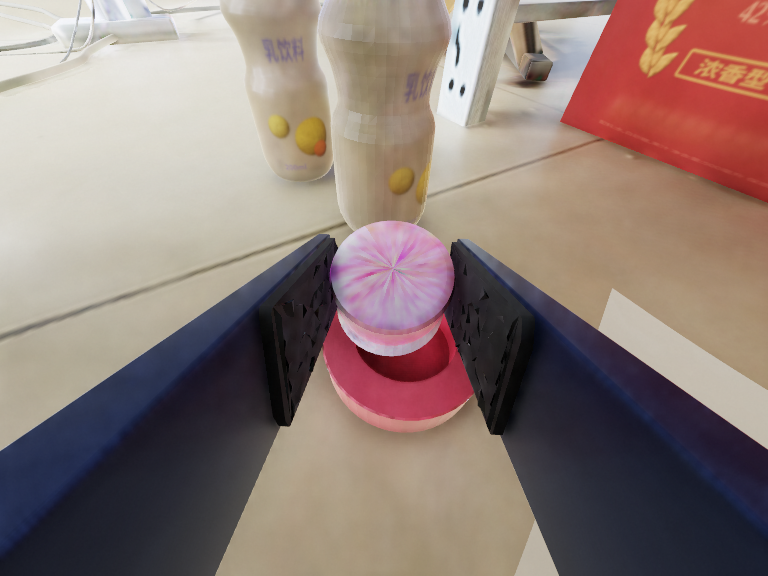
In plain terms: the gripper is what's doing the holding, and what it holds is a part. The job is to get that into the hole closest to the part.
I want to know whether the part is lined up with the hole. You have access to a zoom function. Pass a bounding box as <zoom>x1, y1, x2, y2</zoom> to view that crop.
<zoom>270, 210, 480, 420</zoom>
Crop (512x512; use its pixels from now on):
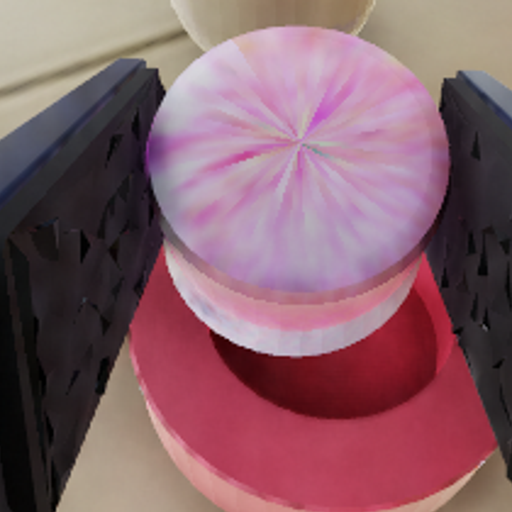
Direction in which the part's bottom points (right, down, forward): [-0.01, 0.42, 0.91]
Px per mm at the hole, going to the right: 6.1
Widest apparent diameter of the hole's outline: 256 px
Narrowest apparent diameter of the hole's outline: 222 px
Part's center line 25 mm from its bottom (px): x=300, y=143
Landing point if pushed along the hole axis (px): x=289, y=278
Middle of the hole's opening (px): x=330, y=293

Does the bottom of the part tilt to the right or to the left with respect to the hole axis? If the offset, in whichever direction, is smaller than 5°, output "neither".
neither

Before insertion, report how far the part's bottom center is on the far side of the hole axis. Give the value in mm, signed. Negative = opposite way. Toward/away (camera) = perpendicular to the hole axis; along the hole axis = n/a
1.9

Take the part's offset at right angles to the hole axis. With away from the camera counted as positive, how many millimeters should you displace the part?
-1.9 mm
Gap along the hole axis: 15.4 mm

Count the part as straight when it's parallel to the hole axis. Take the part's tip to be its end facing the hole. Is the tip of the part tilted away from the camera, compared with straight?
Yes

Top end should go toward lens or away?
away

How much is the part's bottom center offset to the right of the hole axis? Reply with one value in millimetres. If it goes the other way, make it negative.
-6.9
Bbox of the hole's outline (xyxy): [203, 195, 457, 419]
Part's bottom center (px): x=293, y=224
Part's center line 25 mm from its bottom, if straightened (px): x=302, y=100
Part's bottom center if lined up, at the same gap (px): x=339, y=240
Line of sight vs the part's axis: 22°
